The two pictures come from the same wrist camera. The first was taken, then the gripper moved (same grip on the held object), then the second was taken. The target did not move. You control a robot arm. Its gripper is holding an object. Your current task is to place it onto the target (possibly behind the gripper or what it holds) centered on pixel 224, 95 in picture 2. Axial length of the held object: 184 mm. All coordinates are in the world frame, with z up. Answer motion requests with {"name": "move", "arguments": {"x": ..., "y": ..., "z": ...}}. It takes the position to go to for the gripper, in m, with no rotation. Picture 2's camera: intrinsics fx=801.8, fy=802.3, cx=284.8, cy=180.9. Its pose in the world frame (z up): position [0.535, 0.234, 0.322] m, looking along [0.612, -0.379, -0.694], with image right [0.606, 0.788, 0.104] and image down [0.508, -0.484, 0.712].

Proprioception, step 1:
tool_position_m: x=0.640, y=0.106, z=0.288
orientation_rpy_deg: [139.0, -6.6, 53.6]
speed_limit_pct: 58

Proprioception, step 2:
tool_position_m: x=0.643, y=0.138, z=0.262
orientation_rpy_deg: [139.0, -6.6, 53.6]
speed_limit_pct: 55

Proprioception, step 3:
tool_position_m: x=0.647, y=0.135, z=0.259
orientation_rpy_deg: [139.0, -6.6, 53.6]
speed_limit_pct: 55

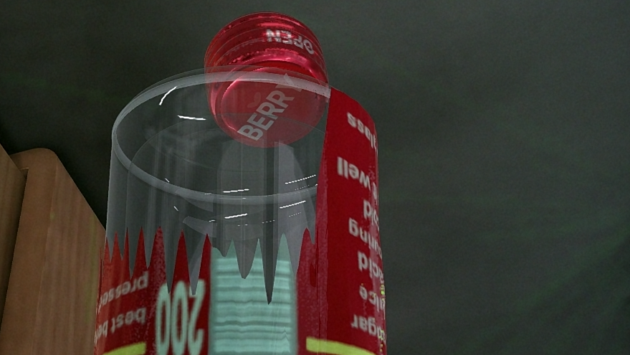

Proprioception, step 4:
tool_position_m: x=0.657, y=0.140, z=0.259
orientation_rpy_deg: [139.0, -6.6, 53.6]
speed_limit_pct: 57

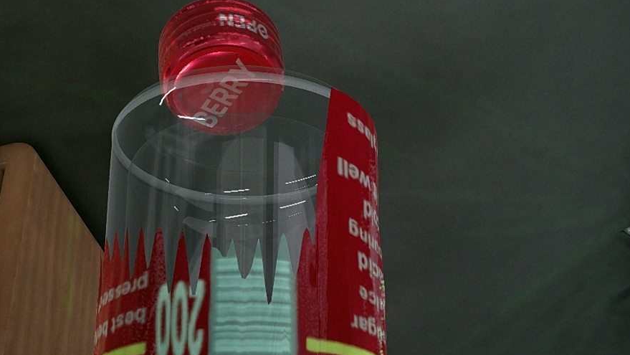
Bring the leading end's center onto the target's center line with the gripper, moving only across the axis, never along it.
{"name": "move", "arguments": {"x": 0.655, "y": 0.137, "z": 0.259}}
